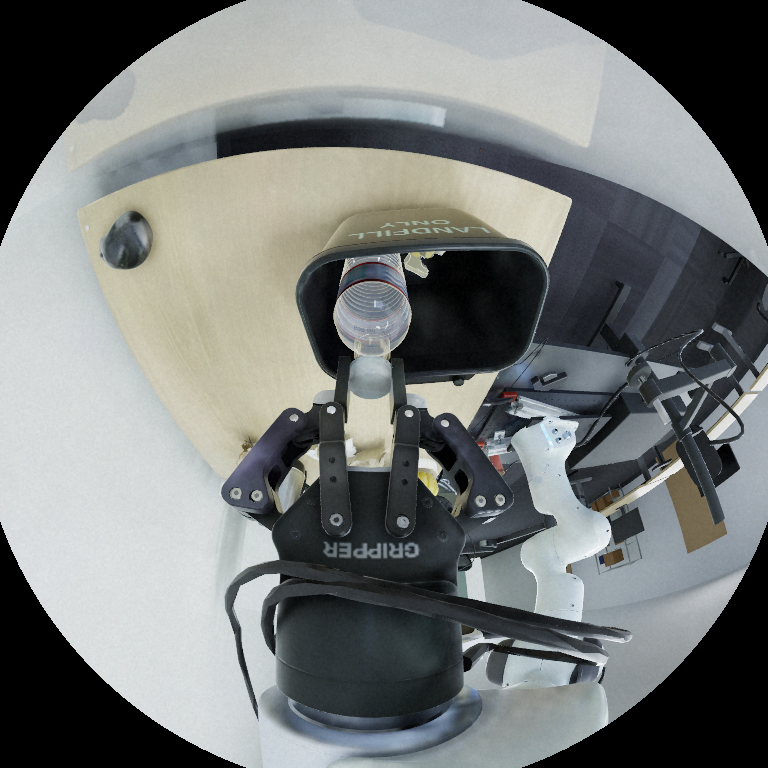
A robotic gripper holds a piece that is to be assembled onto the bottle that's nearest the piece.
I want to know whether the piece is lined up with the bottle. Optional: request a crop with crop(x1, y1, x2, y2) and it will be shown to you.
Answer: crop(320, 320, 420, 420)
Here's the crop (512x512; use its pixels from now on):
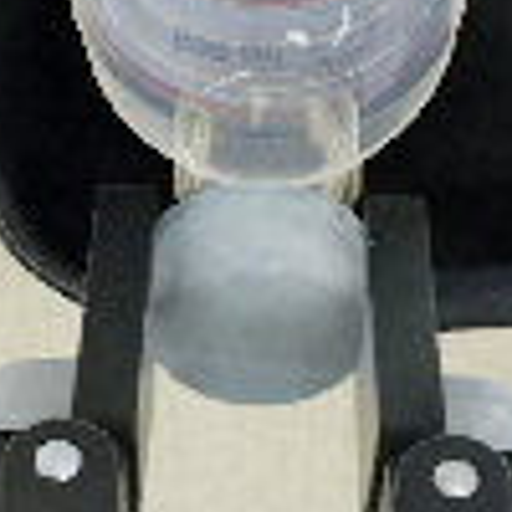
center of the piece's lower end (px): (260, 265)
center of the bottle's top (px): (267, 184)
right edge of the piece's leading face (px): (378, 266)
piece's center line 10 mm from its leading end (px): (259, 326)
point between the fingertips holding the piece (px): (262, 245)
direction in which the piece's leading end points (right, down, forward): [-0.02, -0.75, 0.66]
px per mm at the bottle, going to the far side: 5.5
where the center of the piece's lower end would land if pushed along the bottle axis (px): (261, 162)
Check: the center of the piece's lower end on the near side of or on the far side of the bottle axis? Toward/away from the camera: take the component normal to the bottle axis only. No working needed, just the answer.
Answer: near side
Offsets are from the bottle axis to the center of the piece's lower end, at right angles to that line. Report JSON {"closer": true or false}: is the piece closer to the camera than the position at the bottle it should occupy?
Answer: {"closer": true}
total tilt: 1 degree
